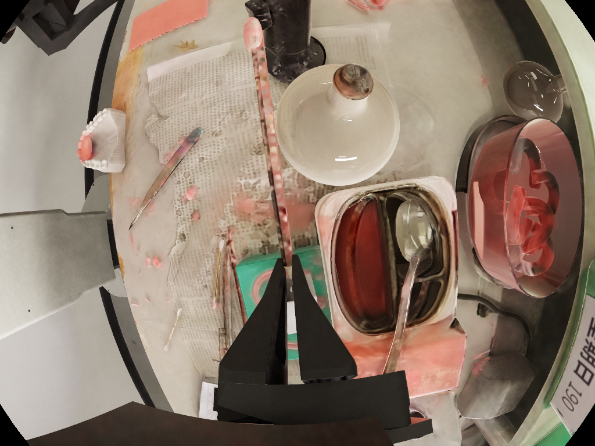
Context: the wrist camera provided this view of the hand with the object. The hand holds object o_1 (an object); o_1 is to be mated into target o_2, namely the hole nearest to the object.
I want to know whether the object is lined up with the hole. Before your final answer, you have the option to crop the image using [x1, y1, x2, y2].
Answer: [230, 220, 330, 320]
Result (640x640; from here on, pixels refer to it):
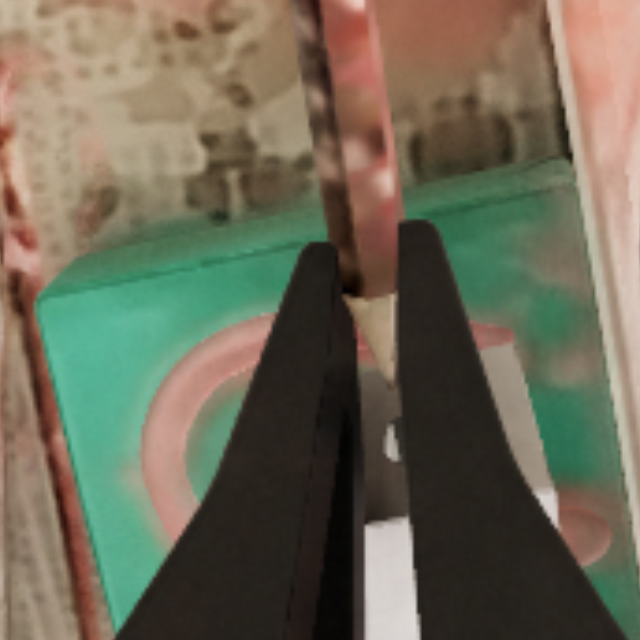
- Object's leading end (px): [392, 387]
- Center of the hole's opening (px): [427, 438]
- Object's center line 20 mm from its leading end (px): [362, 202]
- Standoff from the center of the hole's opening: 8.3 mm
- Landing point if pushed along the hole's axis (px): [404, 442]
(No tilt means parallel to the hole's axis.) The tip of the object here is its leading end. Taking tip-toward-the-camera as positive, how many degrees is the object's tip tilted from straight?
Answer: 16.1 degrees
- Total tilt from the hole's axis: 16.2°
